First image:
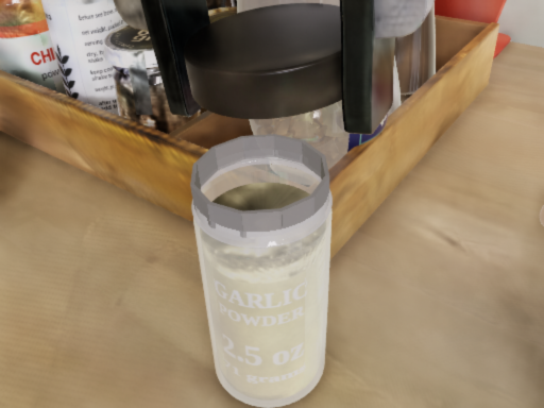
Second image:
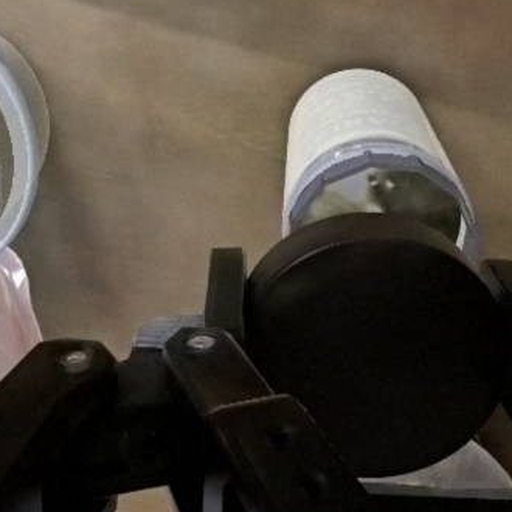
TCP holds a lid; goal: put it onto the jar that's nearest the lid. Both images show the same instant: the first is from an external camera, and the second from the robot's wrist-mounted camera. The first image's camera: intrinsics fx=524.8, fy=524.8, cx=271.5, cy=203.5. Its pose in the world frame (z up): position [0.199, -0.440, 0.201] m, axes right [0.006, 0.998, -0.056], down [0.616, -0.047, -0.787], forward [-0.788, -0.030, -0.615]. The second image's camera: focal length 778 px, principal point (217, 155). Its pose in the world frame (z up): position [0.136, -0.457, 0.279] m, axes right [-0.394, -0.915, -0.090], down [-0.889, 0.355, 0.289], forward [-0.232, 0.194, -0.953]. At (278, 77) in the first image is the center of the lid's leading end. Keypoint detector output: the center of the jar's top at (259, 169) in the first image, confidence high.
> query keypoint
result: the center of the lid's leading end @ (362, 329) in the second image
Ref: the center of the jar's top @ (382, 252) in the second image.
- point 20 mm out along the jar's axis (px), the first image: (254, 115)
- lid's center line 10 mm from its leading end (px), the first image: (274, 43)
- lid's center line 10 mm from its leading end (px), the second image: (371, 355)
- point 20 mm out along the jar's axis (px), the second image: (393, 290)
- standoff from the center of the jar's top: 32.2 mm
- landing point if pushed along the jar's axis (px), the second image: (350, 263)
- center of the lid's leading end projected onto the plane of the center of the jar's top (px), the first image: (283, 168)
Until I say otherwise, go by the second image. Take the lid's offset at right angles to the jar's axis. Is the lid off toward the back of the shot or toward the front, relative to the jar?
Toward the back
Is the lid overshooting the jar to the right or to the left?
left
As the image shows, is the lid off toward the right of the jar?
No
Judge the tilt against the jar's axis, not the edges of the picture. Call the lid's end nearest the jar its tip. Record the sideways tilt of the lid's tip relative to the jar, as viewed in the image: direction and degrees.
Left, 4.4°
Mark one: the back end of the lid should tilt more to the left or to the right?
left
